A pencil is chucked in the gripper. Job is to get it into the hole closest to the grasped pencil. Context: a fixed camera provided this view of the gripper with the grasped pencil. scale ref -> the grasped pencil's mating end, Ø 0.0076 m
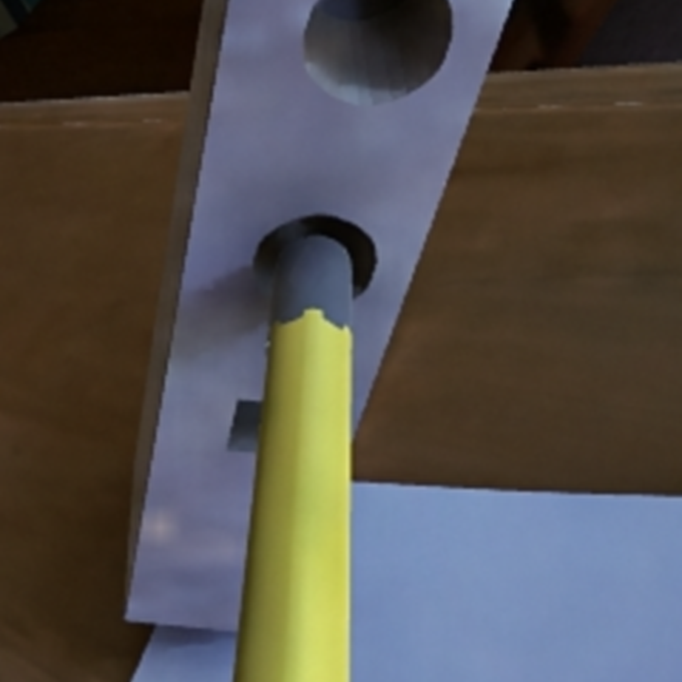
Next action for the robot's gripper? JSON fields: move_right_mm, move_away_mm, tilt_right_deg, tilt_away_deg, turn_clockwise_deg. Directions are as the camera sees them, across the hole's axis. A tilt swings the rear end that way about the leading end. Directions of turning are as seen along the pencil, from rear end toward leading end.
{"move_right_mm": 0.1, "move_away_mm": 0.5, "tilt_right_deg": 4, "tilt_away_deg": 10, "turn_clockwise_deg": 0}
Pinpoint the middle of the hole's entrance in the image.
(314, 265)
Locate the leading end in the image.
(313, 265)
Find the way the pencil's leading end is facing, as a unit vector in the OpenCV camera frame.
[0.17, -0.64, 0.75]
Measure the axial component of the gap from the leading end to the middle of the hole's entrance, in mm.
0.6 mm
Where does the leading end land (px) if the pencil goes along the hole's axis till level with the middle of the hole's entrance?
(313, 261)
